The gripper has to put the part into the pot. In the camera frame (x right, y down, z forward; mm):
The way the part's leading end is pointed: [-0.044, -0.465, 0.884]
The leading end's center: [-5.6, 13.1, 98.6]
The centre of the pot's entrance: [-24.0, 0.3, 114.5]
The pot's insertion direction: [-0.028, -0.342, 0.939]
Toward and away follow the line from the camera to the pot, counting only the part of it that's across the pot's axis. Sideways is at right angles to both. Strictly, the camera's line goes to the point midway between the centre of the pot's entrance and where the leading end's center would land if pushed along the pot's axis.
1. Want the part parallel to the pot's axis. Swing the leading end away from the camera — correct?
yes

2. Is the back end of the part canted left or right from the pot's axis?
right

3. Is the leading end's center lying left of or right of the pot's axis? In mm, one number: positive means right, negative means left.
19

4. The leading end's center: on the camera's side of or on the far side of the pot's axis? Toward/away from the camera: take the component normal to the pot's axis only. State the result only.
far side
